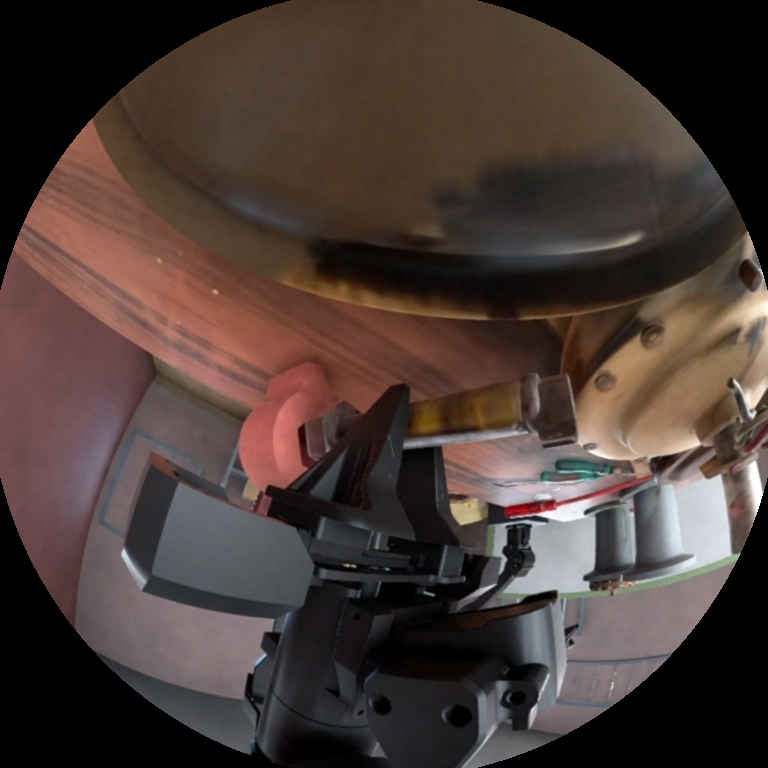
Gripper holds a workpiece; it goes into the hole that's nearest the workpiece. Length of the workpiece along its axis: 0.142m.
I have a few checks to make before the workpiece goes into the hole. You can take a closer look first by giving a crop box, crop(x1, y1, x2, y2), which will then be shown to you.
crop(190, 180, 590, 580)
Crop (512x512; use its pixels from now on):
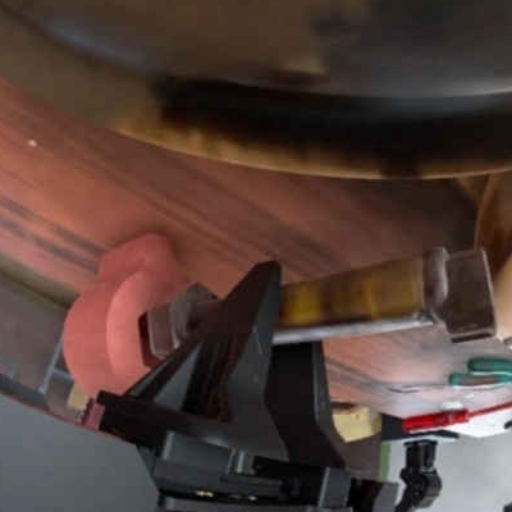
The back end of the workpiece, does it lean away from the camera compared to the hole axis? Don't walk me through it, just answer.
no
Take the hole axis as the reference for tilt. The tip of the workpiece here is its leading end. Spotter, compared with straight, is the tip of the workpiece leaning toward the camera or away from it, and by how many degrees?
Away from the camera, 4°
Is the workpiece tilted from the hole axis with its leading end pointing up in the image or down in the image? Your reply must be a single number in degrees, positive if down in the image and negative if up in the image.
-1
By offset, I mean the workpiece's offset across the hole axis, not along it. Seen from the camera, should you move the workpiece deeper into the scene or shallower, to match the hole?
Shallower
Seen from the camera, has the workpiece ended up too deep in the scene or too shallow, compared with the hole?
Too deep
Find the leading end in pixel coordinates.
(178, 329)
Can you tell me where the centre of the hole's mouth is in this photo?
(170, 338)
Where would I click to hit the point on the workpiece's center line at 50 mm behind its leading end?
(253, 319)
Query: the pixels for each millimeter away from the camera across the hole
1.4
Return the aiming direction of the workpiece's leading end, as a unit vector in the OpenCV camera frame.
[-0.76, 0.22, 0.61]
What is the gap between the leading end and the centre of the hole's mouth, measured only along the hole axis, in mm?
4.0 mm
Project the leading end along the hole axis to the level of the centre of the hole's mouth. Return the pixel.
(173, 330)
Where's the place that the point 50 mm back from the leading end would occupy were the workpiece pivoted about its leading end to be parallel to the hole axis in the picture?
(259, 317)
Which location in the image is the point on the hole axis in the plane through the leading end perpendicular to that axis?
(175, 337)
